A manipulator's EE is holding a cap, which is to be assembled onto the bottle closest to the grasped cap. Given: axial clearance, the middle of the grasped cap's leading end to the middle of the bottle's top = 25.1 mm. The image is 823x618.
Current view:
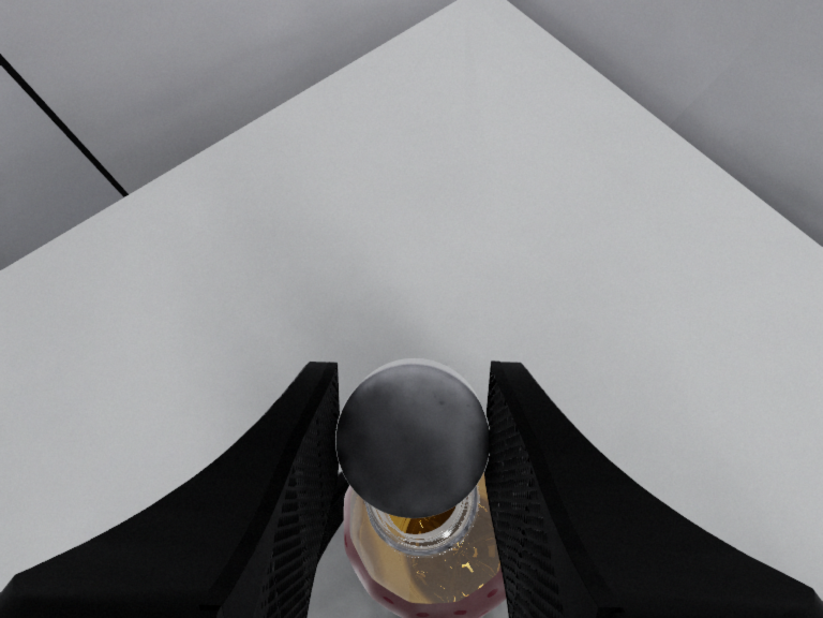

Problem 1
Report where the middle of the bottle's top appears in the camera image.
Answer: x=415, y=485
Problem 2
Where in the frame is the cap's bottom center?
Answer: x=414, y=428
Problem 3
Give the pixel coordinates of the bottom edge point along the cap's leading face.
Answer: x=415, y=499
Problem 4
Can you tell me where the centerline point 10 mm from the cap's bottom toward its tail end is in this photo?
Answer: x=412, y=439
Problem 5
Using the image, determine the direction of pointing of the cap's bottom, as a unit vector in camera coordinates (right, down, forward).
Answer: [0.04, -0.01, 1.00]
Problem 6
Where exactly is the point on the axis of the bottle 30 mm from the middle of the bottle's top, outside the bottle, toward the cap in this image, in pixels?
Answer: x=398, y=459
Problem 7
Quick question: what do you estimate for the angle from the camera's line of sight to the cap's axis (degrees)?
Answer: 12°
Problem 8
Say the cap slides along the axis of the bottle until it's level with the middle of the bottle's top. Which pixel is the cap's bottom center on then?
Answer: x=426, y=454
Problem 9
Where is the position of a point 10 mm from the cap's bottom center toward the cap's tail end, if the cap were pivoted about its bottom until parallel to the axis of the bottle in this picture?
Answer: x=408, y=416
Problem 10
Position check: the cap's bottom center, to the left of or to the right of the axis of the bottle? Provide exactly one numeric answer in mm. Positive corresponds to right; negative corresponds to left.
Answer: 3
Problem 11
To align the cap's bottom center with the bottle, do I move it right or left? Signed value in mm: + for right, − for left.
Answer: -3
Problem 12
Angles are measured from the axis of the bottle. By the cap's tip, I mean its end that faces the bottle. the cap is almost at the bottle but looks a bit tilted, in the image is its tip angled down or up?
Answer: its tip is angled up.
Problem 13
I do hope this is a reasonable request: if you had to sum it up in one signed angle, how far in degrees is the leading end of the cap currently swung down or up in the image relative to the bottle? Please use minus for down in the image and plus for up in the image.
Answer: +26°
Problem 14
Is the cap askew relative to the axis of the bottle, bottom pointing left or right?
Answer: left
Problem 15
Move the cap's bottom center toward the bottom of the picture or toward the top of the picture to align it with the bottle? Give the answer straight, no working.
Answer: down
